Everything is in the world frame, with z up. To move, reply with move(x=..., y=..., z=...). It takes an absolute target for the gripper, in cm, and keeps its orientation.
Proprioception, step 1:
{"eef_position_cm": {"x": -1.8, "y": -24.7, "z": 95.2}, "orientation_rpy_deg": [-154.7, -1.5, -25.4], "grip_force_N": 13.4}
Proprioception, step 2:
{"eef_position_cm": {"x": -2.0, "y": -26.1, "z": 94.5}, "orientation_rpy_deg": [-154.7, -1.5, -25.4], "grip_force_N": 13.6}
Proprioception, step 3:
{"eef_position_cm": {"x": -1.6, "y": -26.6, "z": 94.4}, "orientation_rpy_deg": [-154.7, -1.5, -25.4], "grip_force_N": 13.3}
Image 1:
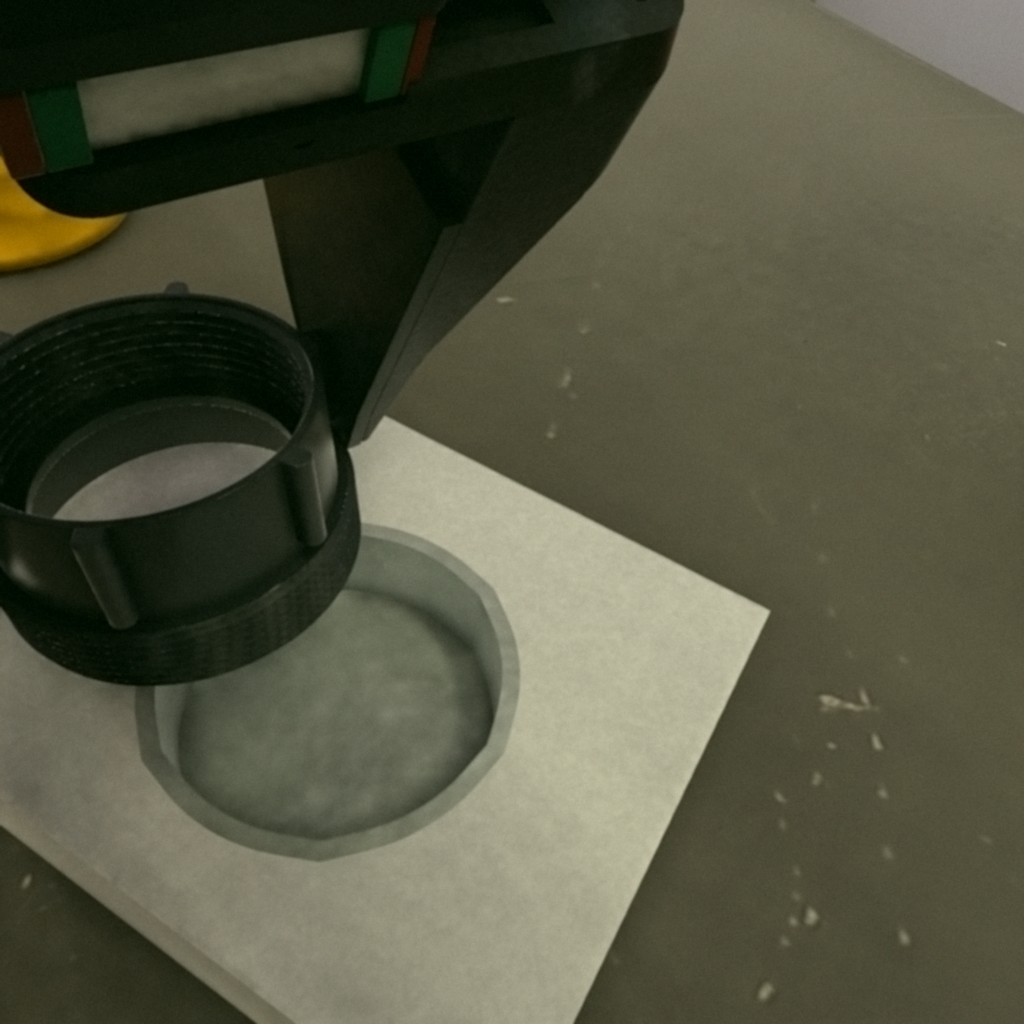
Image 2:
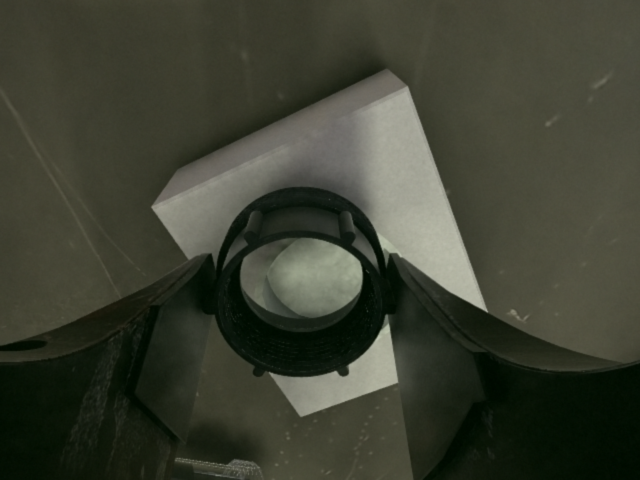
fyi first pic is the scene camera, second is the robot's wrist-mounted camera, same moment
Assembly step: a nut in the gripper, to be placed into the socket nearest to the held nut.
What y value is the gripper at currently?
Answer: -26.6

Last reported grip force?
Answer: 13.3 N

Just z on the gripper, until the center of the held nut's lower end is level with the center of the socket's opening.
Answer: move(x=-1.6, y=-26.6, z=92.9)
